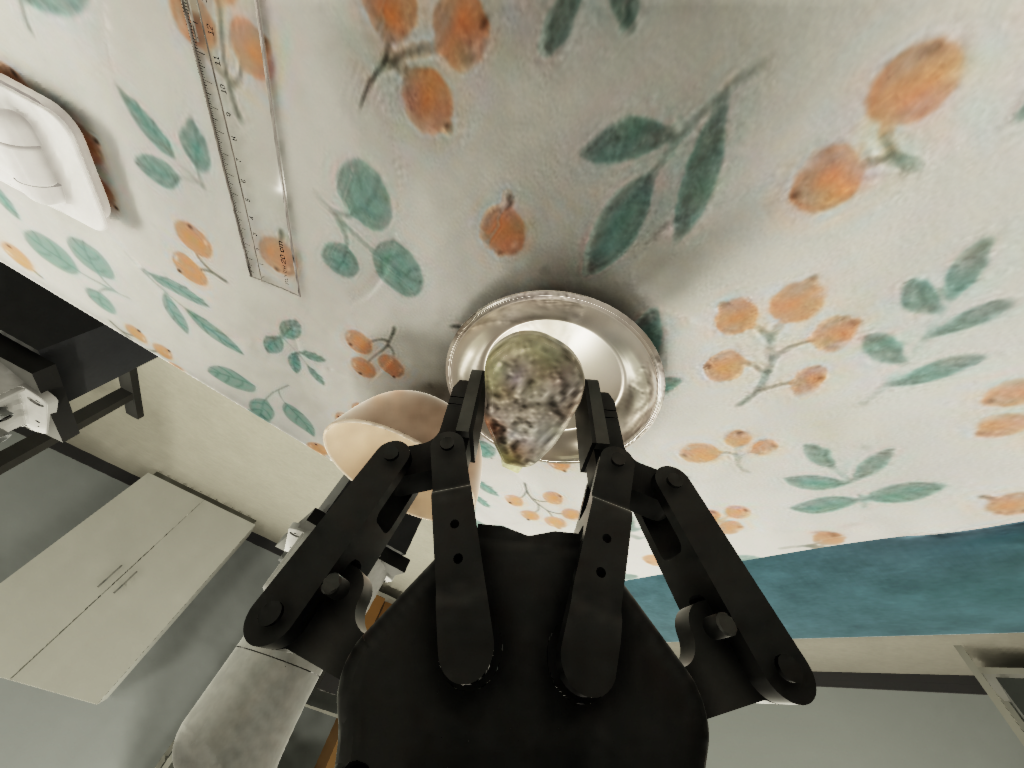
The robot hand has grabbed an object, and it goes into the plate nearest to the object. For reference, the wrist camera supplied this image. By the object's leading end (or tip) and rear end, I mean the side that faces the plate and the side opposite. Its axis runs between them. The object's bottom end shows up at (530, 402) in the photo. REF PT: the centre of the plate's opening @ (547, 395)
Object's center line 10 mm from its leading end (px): (530, 416)
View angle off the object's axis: 41°
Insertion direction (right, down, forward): [0.21, -0.61, 0.76]
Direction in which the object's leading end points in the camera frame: [0.06, -0.61, 0.79]
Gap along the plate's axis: 41.5 mm
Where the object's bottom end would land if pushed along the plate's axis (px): (542, 357)
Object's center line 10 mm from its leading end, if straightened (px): (527, 416)

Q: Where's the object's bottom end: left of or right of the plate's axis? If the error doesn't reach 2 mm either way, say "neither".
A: Left

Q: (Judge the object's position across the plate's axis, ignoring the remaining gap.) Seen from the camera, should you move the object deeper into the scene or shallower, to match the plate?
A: Deeper

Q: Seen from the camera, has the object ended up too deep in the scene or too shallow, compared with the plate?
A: Too shallow

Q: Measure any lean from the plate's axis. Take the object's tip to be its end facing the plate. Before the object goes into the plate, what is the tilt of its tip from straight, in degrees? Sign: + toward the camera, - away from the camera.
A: -2°

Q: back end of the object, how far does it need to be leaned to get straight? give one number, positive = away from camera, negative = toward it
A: +2°

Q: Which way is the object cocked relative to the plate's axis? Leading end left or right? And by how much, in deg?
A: Left, 8°

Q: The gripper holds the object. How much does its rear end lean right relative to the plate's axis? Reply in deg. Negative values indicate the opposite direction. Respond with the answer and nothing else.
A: 8
